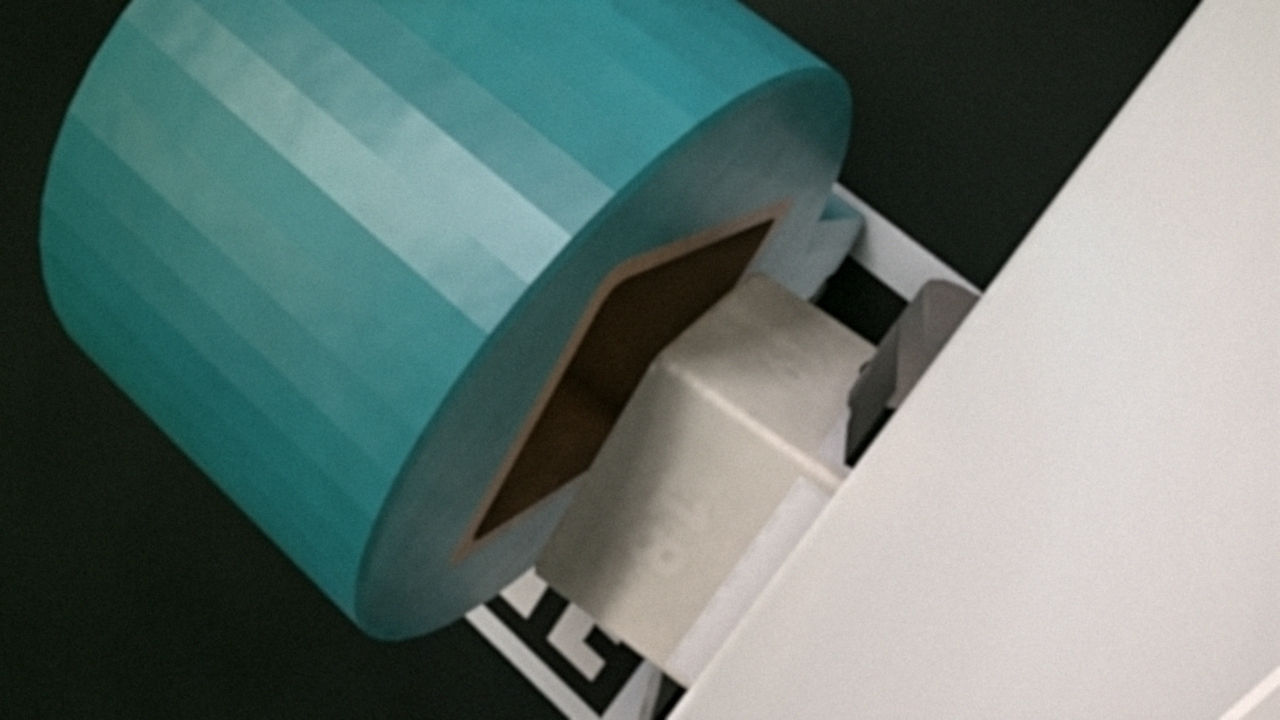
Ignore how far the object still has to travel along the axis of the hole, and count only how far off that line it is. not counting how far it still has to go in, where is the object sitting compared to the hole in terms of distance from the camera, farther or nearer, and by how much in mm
farther, 2.8 mm
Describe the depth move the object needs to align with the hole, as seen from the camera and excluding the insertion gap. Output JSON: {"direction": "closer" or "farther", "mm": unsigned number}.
{"direction": "closer", "mm": 2.8}
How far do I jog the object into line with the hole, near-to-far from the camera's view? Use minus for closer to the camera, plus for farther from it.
-2.8 mm
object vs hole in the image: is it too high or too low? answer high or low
low
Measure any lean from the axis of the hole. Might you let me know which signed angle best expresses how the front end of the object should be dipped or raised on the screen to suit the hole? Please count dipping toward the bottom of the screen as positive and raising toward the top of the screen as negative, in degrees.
-5°
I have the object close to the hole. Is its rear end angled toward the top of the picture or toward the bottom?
Top
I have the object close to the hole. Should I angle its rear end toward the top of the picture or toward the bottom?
Bottom
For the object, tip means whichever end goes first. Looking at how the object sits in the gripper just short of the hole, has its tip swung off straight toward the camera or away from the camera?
Its tip has swung 6° toward the camera.
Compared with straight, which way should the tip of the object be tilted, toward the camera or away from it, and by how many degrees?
Away from the camera, 6°
